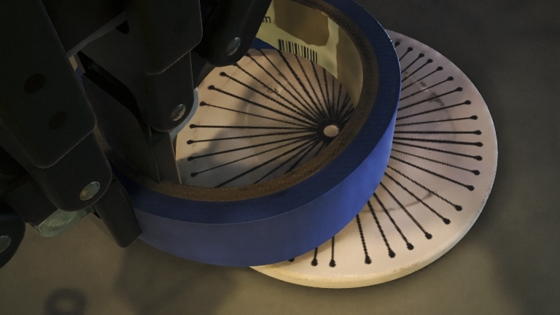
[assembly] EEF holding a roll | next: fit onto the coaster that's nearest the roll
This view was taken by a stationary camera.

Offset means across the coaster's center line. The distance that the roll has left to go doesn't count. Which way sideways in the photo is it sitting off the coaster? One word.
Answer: left

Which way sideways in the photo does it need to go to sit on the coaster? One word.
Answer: right

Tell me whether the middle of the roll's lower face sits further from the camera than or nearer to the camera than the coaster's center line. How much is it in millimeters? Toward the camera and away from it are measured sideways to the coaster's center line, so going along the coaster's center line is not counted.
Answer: nearer, 0.7 mm

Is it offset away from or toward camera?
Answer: Toward
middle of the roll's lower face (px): (242, 129)
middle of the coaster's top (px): (332, 129)
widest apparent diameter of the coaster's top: 324 px
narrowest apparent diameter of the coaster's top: 257 px
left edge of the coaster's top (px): (174, 145)
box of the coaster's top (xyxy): [174, 21, 498, 280]
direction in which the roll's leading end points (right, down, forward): [0.07, 0.57, 0.82]
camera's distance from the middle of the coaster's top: 18.1 cm

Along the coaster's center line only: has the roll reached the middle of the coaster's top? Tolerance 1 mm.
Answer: no
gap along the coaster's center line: 5.6 mm
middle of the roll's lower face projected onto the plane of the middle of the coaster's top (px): (244, 140)
